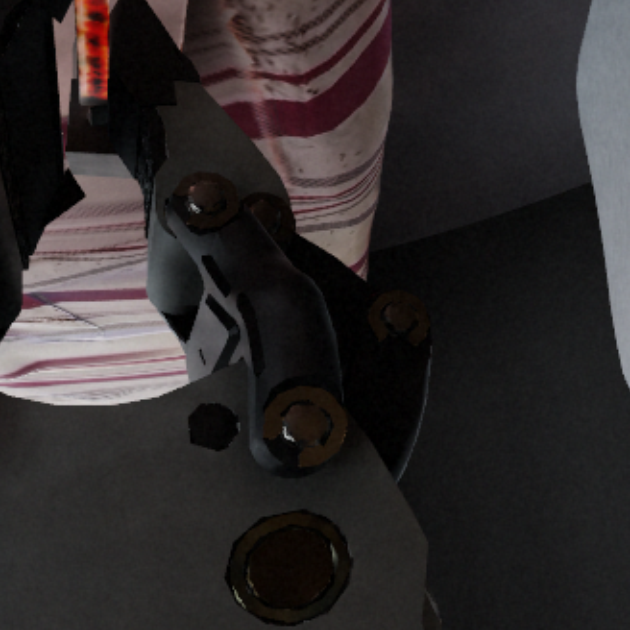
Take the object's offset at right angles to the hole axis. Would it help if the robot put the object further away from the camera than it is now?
No
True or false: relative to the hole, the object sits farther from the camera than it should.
True
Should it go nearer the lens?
Yes
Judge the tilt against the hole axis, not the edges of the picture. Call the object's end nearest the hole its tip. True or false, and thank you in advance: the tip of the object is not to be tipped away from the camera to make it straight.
False
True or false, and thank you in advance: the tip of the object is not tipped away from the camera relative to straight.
True
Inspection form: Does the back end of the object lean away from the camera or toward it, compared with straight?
The back end leans 20° away from the camera.
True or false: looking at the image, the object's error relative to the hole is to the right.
False
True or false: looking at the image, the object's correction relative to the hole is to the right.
True
